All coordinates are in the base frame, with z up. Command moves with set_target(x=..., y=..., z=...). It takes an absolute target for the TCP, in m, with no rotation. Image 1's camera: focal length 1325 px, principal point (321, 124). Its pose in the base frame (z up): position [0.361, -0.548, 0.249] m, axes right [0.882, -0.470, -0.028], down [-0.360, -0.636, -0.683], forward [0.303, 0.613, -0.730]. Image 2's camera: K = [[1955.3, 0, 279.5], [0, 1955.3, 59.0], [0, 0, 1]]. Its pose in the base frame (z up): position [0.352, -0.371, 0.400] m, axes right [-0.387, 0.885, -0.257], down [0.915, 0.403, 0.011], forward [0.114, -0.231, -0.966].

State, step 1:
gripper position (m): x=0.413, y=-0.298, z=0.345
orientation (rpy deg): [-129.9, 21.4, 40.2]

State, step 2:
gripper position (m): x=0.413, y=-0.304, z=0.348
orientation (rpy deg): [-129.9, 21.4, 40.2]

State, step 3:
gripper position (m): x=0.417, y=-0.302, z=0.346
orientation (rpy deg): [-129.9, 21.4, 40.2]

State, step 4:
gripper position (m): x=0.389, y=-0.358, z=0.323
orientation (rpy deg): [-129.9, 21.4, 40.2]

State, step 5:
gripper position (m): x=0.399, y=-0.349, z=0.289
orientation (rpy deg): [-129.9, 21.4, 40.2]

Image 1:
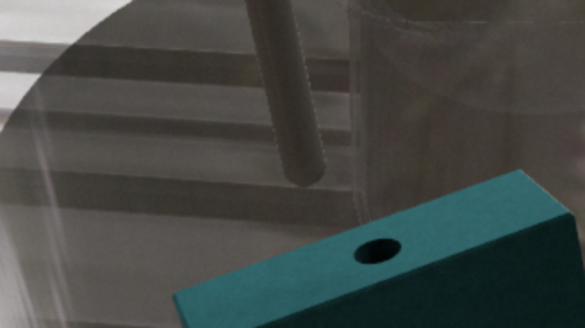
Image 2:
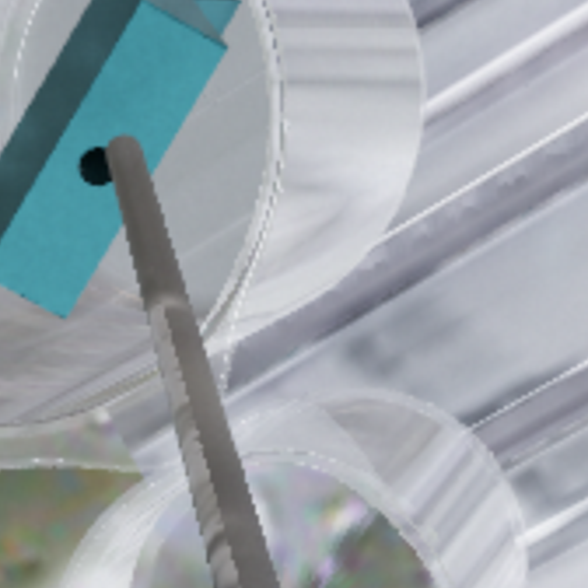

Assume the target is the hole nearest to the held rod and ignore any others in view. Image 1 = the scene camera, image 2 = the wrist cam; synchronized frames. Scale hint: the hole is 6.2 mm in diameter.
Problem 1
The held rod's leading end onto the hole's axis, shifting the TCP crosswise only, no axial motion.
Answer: set_target(x=0.405, y=-0.349, z=0.289)

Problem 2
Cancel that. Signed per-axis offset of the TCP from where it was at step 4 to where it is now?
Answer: x=0.010, y=0.009, z=-0.034
